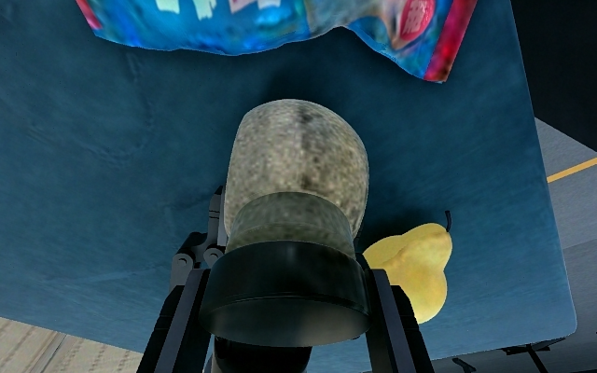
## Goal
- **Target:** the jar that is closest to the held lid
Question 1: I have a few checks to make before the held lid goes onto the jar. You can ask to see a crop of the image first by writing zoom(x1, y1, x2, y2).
zoom(170, 103, 440, 373)
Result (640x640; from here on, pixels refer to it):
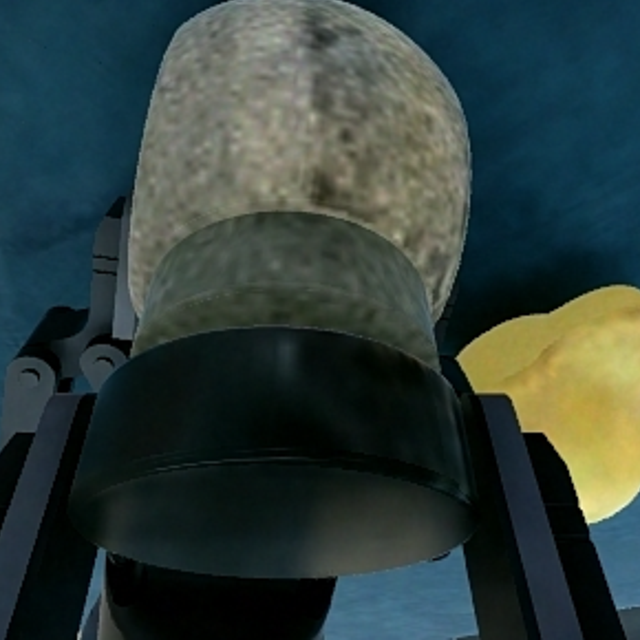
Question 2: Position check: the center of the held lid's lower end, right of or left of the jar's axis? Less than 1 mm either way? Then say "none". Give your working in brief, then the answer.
Leading end at (279, 418), jar at (284, 388)
Gap along the axis ≈ 4.9 mm
Pushed straight on, it lands at (281, 392)
Its miss has a component of 3.2 px left
Scale that way ≈ 5.63 px/mm
Offset = 3.2 / 5.63 = 0.6 mm
Answer: none
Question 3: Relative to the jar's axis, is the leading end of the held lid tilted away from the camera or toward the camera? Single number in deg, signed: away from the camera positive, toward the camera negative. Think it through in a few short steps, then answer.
If it were straight, the held lid would be seen about 62° from end-on
It's seen about 67° from end-on
Its back end leans 67 - 62 = 5° away from the camera, so its leading end points toward the camera
Answer: -5
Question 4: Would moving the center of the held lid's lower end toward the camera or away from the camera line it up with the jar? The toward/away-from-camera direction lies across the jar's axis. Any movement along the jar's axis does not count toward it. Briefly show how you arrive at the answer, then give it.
Leading end at (279, 418), jar at (284, 388)
Gap along the axis ≈ 4.9 mm
Pushed straight on, it lands at (281, 392)
Its miss has a component of 4.7 px away from the camera
Scale that way ≈ 3.04 px/mm
Offset = 4.7 / 3.04 = 1.5 mm
Answer: Toward
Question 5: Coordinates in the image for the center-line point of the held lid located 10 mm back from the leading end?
(277, 480)
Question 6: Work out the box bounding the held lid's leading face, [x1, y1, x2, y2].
[98, 322, 458, 479]
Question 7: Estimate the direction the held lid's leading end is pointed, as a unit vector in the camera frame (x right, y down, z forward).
[0.00, -0.71, 0.71]
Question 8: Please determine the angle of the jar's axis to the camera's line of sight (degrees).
59
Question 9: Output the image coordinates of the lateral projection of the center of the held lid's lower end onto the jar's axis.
(283, 413)
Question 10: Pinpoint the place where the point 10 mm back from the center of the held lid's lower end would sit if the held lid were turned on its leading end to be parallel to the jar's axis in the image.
(276, 478)
